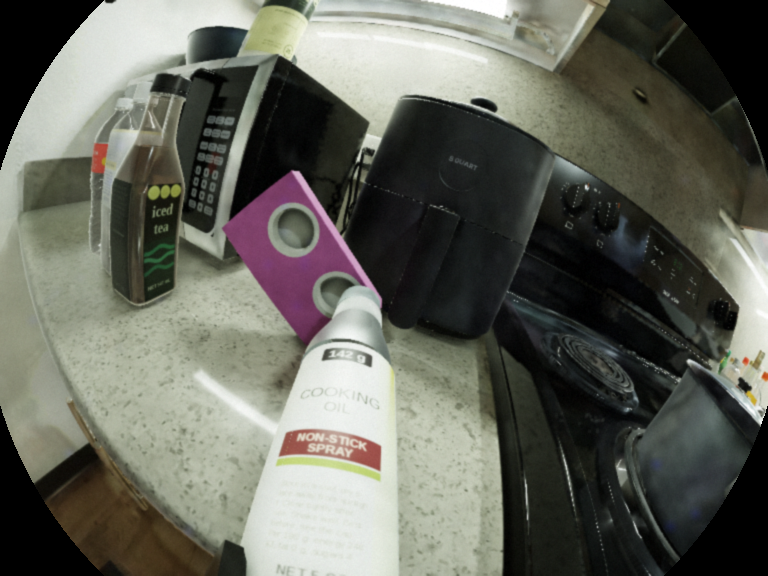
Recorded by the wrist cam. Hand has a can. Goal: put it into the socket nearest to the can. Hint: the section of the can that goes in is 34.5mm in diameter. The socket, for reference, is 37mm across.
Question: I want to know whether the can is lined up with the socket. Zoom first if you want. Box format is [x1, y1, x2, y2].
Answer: [250, 210, 440, 400]
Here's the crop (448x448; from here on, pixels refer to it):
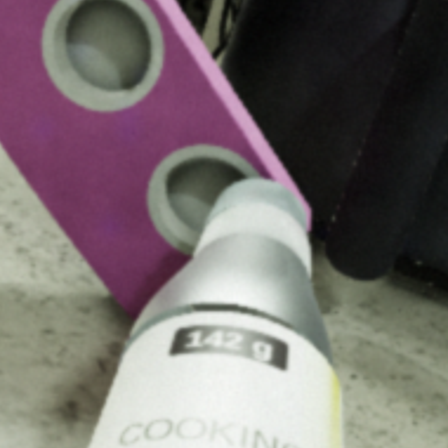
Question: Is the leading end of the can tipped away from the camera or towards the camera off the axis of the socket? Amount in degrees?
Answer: Towards, 3°
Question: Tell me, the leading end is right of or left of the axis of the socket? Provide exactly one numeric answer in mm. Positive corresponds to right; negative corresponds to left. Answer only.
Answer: 19
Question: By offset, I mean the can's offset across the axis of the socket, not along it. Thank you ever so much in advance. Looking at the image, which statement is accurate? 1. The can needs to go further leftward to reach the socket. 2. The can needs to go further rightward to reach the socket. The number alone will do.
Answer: 1
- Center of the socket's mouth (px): [207, 204]
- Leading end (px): [259, 220]
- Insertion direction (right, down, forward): [0.01, -0.36, 0.93]
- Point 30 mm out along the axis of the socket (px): [193, 241]
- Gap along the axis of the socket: 8 mm
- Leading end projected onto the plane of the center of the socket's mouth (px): [261, 211]
